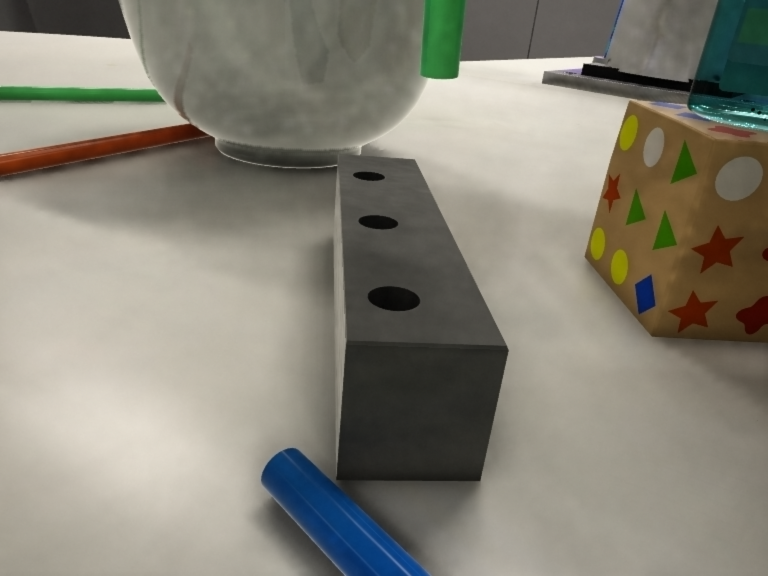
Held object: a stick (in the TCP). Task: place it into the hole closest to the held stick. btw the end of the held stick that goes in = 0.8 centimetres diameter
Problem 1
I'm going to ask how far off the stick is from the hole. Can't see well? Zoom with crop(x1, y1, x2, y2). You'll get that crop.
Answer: crop(270, 0, 600, 330)
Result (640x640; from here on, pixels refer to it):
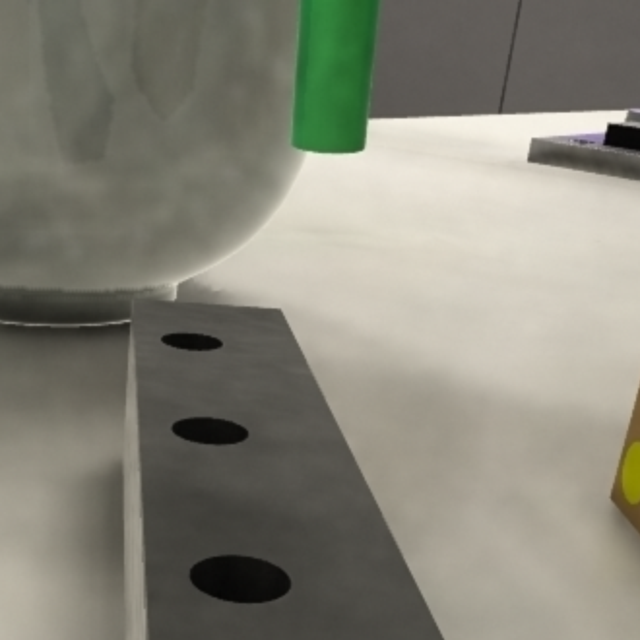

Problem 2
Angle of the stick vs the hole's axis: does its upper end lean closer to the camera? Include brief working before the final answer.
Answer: If it were straight, the stick would be seen about 84° from end-on
It's seen about 78° from end-on
Its upper end leans 84 - 78 = 6° closer to the camera, so its lower end points farther from the camera
Final answer: yes

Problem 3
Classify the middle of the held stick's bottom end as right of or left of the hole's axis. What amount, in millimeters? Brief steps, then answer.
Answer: Lower end at (327, 145), hole at (210, 430)
Gap along the axis ≈ 33.9 mm
Pushed straight in, it lands at (291, 440)
Its miss has a component of 81.5 px right
Scale that way ≈ 8.24 px/mm
Offset = 81.5 / 8.24 = 9.9 mm
Final answer: right, 9.9 mm

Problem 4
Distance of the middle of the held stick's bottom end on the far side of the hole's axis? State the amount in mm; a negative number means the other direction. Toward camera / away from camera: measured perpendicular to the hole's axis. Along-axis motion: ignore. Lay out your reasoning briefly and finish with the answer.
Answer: Lower end at (327, 145), hole at (210, 430)
Gap along the axis ≈ 33.9 mm
Pushed straight in, it lands at (291, 440)
Its miss has a component of 1.0 px closer to the camera
Scale that way ≈ 2.86 px/mm
Offset = 1.0 / 2.86 = 0.3 mm
Final answer: -0.3
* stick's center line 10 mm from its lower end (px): (336, 44)
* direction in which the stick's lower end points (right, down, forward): [-0.04, 0.85, 0.53]
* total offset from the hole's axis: 9.9 mm
